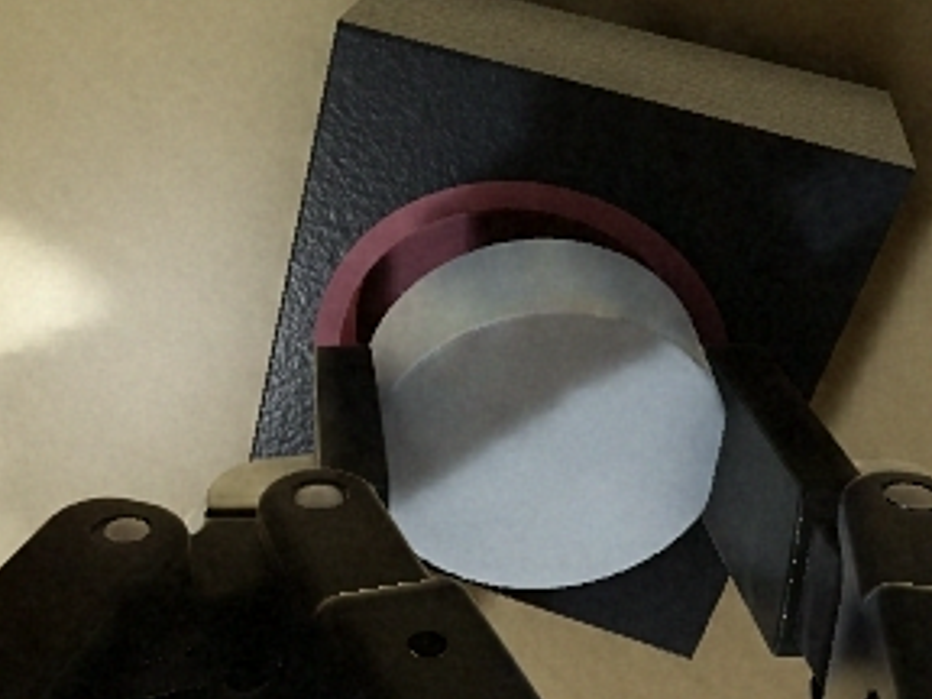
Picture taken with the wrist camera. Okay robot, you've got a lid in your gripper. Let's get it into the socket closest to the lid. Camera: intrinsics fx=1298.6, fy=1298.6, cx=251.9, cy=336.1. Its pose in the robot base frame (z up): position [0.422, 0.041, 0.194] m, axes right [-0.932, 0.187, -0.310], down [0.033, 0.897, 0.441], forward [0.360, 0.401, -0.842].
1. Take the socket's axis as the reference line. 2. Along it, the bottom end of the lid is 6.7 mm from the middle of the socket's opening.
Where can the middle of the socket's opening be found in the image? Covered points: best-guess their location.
[513, 377]
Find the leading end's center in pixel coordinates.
[528, 382]
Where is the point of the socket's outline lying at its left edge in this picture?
[341, 328]
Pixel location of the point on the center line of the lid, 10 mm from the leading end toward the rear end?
[538, 428]
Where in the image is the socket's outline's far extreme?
[472, 518]
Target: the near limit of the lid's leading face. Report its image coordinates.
[573, 239]
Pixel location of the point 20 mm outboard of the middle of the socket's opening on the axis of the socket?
[490, 450]
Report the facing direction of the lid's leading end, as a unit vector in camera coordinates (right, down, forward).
[0.05, -0.56, 0.83]
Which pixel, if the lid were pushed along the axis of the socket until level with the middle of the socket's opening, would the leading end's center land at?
[534, 359]
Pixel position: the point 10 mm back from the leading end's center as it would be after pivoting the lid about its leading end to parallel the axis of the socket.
[517, 419]
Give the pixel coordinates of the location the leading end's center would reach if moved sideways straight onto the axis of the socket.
[506, 400]
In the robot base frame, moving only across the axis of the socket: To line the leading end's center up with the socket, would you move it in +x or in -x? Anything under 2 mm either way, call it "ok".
+x
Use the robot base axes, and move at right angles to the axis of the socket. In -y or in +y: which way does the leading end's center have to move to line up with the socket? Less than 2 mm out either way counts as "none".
+y
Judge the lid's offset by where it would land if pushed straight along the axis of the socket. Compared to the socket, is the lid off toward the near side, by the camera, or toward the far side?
Toward the near side, 4 mm.
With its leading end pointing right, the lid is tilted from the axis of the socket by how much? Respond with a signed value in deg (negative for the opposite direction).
-16
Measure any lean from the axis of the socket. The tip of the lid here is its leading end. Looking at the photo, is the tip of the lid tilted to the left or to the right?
To the left.
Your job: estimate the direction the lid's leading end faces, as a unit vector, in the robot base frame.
[0.23, -0.16, -0.96]
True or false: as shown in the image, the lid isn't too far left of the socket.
True
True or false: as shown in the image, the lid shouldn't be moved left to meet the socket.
False
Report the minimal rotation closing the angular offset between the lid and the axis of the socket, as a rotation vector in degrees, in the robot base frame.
[9, 14, 0]
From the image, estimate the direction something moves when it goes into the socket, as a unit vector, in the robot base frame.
[0.00, 0.00, -1.00]
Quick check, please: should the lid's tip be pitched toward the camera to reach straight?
No
